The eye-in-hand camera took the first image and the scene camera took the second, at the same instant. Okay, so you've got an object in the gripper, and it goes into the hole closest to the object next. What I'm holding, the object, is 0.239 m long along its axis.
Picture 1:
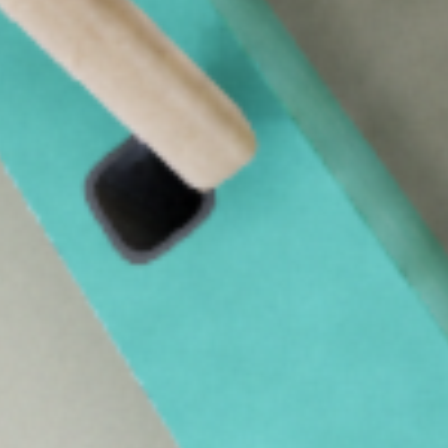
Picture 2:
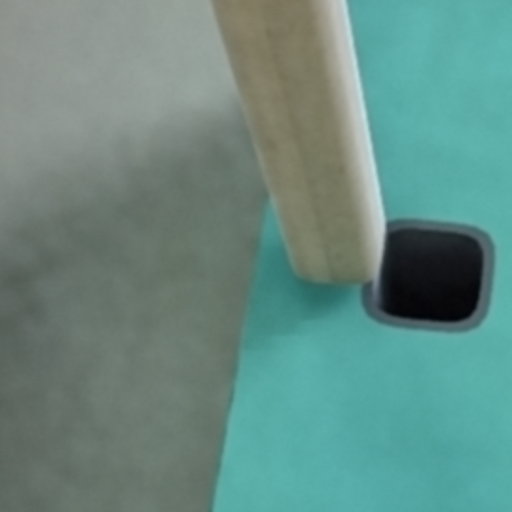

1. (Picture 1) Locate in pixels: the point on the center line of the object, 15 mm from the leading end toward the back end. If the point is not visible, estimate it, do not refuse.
(150, 85)
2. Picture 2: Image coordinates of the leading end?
(338, 244)
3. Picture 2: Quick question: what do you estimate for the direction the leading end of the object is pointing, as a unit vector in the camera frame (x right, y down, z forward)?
[0.05, 0.32, 0.95]
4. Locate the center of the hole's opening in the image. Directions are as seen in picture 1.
(148, 193)
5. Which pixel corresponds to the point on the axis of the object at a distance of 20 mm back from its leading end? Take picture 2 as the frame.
(318, 155)
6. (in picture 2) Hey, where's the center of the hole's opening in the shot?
(428, 274)
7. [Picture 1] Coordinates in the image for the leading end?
(214, 145)
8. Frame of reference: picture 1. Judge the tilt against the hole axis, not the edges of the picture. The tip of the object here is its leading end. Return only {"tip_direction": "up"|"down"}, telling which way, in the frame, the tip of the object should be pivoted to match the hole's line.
{"tip_direction": "up"}
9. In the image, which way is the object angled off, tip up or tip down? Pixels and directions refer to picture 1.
Tip down
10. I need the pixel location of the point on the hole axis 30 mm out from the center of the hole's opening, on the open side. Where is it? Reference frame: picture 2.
(429, 84)
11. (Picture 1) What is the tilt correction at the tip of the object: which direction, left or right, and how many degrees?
Left, 4°
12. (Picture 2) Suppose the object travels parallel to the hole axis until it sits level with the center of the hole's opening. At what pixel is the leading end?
(339, 255)
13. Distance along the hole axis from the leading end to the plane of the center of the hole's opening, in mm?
2 mm
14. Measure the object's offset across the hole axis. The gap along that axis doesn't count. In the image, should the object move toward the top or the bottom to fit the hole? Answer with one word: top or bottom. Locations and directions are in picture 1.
bottom
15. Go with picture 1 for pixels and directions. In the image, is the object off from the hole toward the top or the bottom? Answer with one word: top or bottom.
top
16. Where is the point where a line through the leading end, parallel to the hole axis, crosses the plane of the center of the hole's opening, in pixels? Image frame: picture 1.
(221, 150)
